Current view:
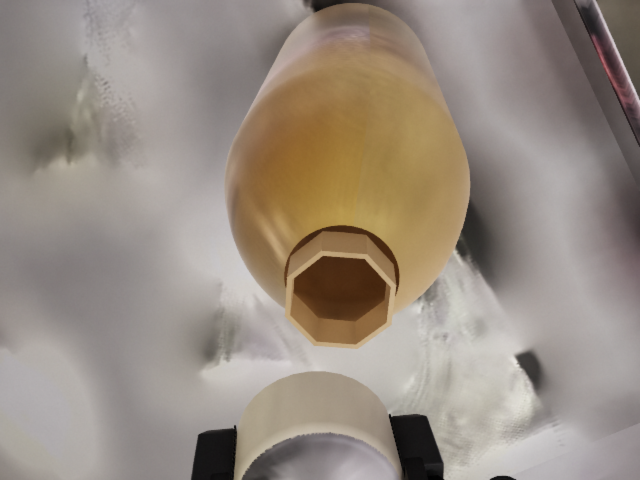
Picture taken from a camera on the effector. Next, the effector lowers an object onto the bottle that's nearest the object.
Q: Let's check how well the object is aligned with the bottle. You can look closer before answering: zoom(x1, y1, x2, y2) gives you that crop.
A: zoom(120, 90, 510, 480)
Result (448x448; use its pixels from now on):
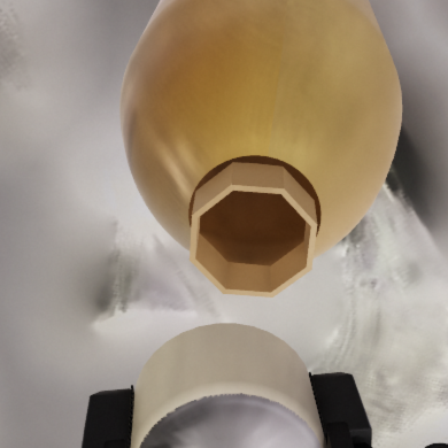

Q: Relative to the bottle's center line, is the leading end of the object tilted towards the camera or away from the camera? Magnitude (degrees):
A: away, 4.5 degrees

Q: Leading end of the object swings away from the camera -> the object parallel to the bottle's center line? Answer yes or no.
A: no

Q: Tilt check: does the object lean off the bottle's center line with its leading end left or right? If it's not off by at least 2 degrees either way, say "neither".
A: left

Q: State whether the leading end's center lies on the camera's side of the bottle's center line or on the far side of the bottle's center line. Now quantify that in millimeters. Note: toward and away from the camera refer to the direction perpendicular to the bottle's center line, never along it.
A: far side, 18 mm

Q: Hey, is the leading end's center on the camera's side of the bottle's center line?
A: no
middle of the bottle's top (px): (252, 242)
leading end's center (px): (223, 398)
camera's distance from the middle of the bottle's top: 20.0 cm
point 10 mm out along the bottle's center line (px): (252, 264)
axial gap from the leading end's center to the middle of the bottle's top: 34 mm
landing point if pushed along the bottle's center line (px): (229, 306)
